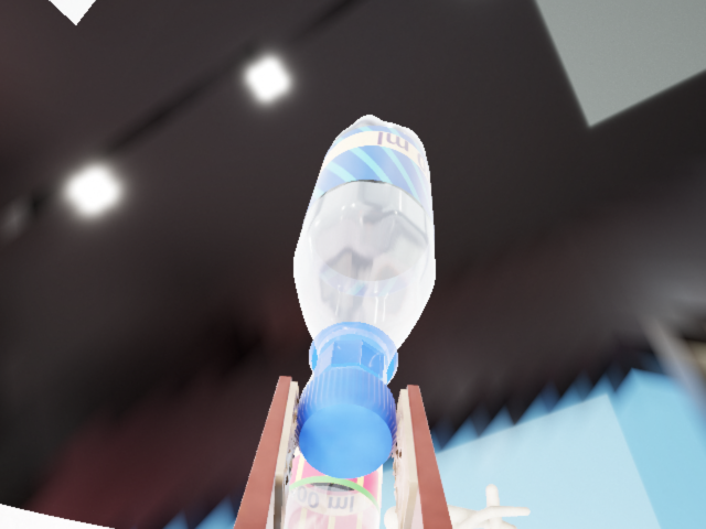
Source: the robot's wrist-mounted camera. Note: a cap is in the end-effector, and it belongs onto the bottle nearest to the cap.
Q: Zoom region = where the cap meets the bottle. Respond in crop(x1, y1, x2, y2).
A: crop(270, 290, 460, 480)
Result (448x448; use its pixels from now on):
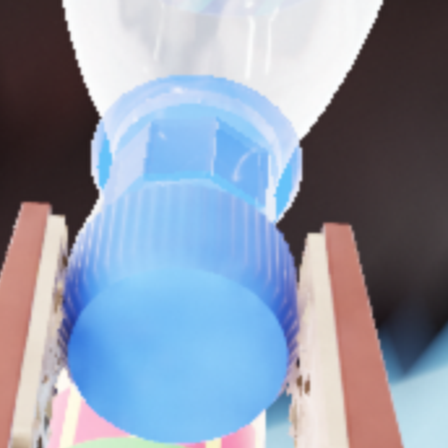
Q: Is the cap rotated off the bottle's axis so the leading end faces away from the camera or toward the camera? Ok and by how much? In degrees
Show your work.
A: If it were straight, the cap would be seen about 43° from end-on
It's seen about 36° from end-on
Its rear end leans 43 - 36 = 7° toward the camera, so its leading end points away from the camera
Final answer: Away, 7 degrees
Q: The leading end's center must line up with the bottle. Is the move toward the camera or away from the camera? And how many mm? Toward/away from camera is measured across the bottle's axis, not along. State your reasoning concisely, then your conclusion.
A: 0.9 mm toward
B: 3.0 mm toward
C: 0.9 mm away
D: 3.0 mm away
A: Leading end at (181, 280), bottle at (187, 237)
Gap along the axis ≈ 12.0 mm
Pushed straight on, it lands at (188, 220)
Its miss has a component of 16.5 px toward the camera
Scale that way ≈ 5.43 px/mm
Offset = 16.5 / 5.43 = 3.0 mm
Final answer: D
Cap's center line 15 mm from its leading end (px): (178, 353)
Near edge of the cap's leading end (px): (192, 183)
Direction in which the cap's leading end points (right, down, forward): [0.02, -0.40, 0.92]
